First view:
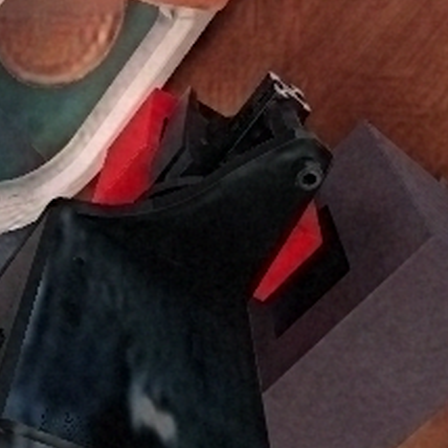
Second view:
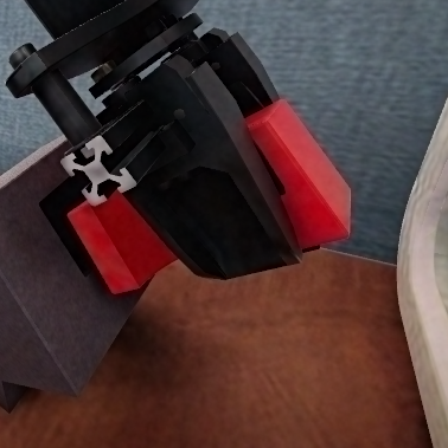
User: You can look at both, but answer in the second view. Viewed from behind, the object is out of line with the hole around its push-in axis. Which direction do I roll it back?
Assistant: Counterclockwise
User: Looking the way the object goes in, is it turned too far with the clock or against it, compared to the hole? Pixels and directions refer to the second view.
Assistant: With it
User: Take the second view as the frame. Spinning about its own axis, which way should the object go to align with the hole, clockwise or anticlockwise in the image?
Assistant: It should go anticlockwise.
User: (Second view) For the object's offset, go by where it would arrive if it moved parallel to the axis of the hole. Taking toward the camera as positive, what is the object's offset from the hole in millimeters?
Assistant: -2 mm
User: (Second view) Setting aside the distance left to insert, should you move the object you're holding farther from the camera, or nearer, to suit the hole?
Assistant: Nearer
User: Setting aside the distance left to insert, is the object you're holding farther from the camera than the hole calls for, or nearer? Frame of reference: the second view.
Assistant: Farther
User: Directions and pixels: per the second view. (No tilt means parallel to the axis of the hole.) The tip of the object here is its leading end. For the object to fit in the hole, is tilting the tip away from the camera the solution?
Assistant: Yes
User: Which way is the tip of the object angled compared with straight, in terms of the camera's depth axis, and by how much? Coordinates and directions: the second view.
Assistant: Toward the camera, 5°
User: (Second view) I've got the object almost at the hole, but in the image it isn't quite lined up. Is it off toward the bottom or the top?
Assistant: bottom
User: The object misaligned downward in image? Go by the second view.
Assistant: Yes
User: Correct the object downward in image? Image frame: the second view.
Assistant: No
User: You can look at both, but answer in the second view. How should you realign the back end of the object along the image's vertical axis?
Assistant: Tilt it down
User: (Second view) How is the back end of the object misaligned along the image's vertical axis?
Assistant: Tilted up
